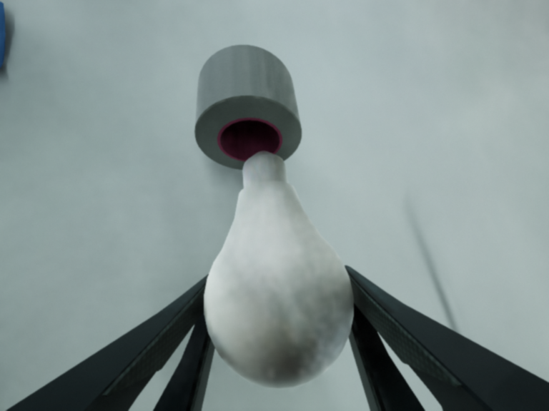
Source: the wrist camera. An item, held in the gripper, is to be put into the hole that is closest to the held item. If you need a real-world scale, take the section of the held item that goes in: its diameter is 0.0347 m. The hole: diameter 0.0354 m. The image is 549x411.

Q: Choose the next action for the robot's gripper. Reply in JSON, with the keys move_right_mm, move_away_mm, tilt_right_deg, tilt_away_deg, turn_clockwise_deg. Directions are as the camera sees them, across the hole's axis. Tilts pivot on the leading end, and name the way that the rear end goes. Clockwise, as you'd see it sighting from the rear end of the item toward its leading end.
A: {"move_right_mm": -6.9, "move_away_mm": -3.5, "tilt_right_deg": -1, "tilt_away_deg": 0, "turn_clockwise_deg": 0}
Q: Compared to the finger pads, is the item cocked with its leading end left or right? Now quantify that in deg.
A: Left, 4.2°
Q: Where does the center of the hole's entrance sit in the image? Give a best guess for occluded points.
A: (250, 143)
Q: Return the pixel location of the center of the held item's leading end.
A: (262, 155)
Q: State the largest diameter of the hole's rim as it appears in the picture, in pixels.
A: 60 px
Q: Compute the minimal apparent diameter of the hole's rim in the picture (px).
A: 40 px
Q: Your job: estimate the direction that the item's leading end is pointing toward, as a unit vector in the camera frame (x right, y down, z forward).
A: [-0.12, -0.93, 0.34]
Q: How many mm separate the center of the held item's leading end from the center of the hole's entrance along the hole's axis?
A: 7 mm
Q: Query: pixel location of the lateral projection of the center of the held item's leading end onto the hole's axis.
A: (251, 153)
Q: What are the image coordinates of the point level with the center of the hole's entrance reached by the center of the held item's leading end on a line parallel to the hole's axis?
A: (262, 146)
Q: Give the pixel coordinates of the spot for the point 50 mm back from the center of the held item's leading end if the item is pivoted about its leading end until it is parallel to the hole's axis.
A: (270, 236)
